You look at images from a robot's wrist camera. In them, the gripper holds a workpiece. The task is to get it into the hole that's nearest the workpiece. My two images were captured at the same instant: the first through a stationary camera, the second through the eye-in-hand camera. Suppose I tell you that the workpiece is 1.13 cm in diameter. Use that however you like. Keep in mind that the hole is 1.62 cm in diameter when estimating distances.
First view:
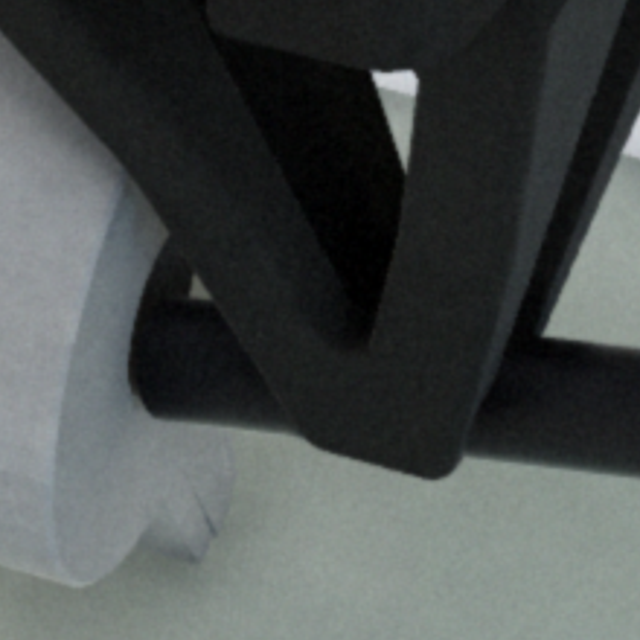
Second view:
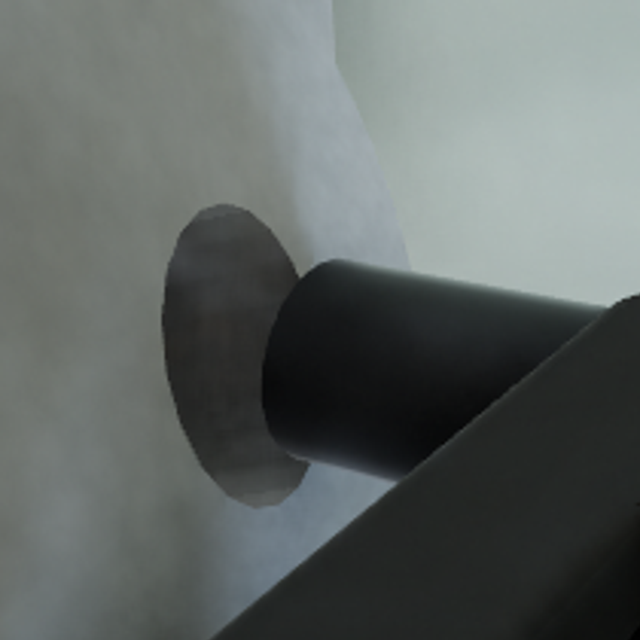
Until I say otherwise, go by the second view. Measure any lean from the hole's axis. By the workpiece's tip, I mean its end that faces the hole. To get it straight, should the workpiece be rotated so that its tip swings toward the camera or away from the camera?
Toward the camera
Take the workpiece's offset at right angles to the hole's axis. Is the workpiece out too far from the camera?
Yes
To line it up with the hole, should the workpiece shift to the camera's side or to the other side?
the camera's side
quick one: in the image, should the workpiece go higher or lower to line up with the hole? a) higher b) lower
a
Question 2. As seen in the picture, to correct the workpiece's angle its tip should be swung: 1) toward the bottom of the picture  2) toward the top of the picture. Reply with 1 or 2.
1
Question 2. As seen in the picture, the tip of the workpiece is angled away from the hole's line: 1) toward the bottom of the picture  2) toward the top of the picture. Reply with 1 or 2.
2
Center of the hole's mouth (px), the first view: (162, 309)
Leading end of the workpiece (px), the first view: (171, 358)
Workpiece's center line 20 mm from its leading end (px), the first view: (358, 380)
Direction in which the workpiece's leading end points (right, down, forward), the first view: [-0.83, -0.09, 0.55]
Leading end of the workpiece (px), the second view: (325, 358)
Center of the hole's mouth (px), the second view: (251, 353)
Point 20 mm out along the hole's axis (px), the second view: (612, 288)
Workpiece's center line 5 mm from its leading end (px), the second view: (401, 375)
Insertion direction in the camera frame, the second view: [-0.95, 0.18, 0.25]
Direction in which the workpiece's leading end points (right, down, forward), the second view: [-0.90, -0.15, 0.41]
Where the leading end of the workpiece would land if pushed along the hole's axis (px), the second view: (288, 365)
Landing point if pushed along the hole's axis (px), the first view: (147, 351)
